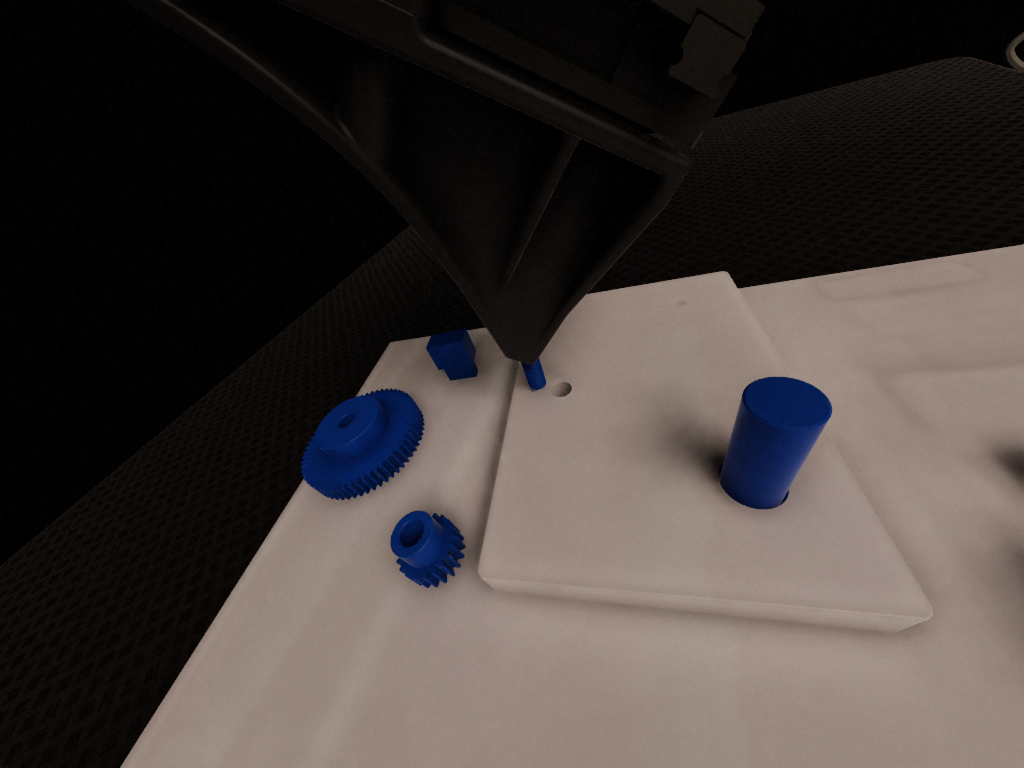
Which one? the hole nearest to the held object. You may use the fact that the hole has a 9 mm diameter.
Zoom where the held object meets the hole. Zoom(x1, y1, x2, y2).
zoom(500, 330, 600, 430)
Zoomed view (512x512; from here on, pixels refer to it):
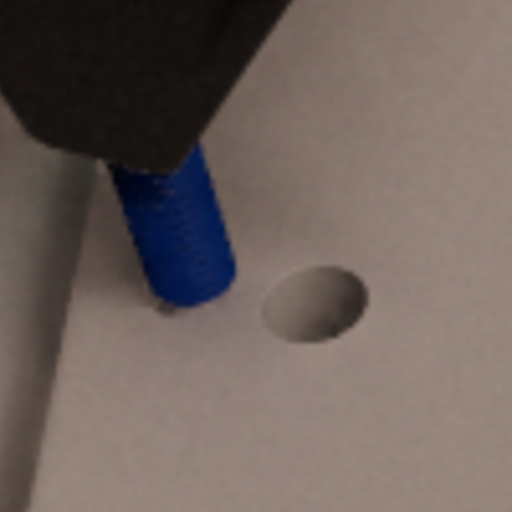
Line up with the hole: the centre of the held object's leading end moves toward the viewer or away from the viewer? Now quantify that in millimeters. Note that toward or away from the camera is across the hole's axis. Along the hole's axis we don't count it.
toward, 5.6 mm
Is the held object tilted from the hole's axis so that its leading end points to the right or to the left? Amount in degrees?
0°
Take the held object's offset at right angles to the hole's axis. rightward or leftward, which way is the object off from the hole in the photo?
leftward
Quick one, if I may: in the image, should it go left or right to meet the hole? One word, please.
right
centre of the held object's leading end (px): (192, 276)
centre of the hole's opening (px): (313, 302)
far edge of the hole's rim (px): (301, 267)
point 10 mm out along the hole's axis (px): (291, 219)
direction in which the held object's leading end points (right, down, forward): [0.27, 0.69, 0.67]
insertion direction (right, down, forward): [0.28, 0.69, 0.67]
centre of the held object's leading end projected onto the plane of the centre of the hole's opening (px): (197, 289)
